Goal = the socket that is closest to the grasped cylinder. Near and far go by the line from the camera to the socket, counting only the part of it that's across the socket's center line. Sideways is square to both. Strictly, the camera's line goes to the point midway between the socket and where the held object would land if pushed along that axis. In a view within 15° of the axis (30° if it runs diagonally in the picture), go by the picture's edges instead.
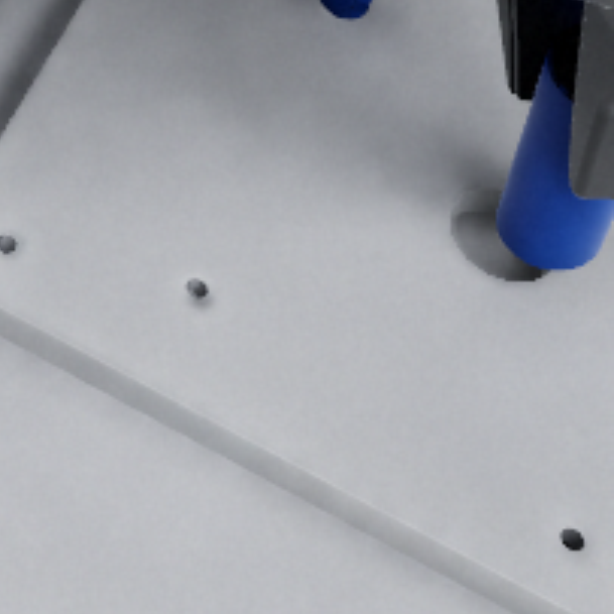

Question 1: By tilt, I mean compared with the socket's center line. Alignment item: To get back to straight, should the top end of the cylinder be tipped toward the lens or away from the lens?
The top end should be tipped 11° away from the lens.
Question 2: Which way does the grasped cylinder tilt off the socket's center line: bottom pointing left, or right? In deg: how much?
7° right
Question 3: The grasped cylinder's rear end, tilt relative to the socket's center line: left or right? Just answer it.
left
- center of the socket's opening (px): (504, 233)
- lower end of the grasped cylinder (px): (549, 226)
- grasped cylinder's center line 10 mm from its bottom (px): (560, 196)
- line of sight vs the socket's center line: 39°
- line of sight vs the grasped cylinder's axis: 29°
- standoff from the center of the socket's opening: 5 mm
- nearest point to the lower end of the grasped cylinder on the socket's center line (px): (515, 219)
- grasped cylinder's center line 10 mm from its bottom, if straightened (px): (574, 193)
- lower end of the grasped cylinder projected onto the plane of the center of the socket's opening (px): (538, 241)
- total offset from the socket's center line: 5 mm
